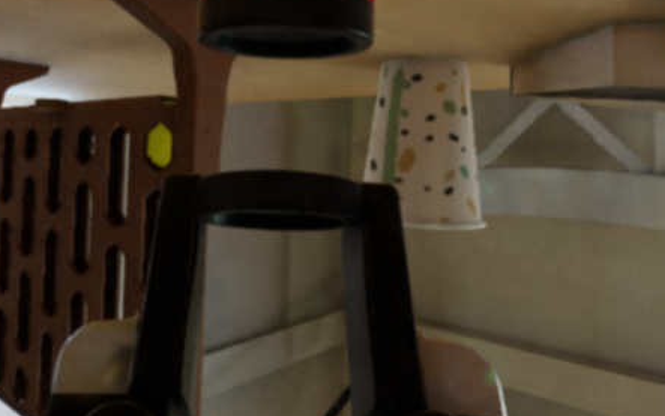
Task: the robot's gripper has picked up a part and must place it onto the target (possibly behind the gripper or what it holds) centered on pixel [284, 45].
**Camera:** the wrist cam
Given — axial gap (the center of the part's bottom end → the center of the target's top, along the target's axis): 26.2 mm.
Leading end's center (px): (277, 187)
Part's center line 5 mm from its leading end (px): (277, 214)
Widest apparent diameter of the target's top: 175 px
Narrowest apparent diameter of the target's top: 36 px
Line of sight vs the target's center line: 79 degrees
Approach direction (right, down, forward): [0.04, -1.00, 0.02]
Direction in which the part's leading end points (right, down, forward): [0.04, -0.97, 0.25]
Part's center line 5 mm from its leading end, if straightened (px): (276, 214)
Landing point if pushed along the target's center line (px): (282, 46)
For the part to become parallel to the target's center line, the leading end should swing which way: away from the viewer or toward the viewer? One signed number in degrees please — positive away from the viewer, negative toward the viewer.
-14
